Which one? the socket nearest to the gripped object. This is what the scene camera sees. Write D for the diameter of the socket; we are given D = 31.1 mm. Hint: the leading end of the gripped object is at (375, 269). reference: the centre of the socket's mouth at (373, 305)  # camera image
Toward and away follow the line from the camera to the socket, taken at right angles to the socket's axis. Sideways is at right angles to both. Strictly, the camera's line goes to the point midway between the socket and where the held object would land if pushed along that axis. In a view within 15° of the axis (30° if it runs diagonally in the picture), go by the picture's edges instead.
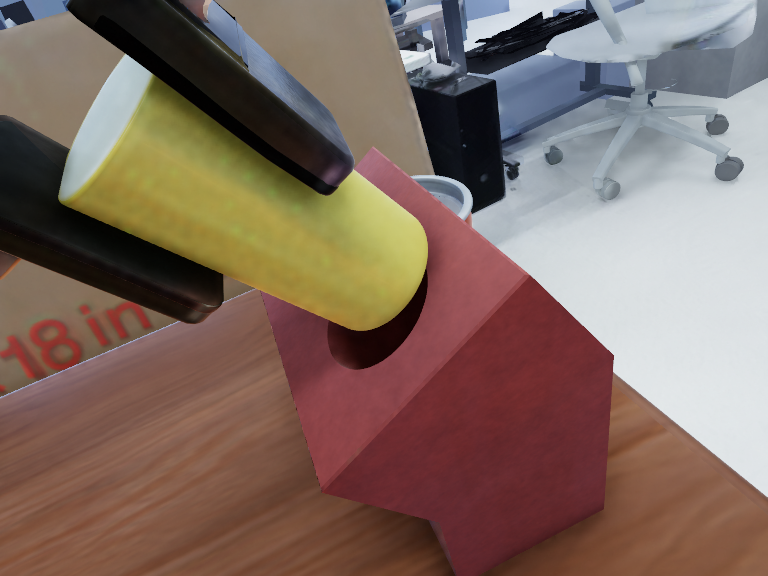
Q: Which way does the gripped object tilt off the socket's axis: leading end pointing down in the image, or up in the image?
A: Up

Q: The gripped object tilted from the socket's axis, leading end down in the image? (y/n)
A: No

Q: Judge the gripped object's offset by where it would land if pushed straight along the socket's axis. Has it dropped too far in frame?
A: No

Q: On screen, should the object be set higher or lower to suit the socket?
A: lower

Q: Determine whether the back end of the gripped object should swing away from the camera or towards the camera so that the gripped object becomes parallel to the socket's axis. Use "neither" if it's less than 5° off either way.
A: Away
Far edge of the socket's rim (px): (344, 283)
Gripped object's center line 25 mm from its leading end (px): (291, 219)
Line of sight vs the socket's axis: 53°
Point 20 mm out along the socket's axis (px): (307, 263)
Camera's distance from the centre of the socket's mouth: 11.0 cm
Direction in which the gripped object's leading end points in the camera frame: [0.63, 0.35, 0.69]
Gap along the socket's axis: 4 mm
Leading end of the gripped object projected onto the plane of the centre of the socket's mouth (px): (386, 277)
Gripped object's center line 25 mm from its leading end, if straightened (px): (289, 209)
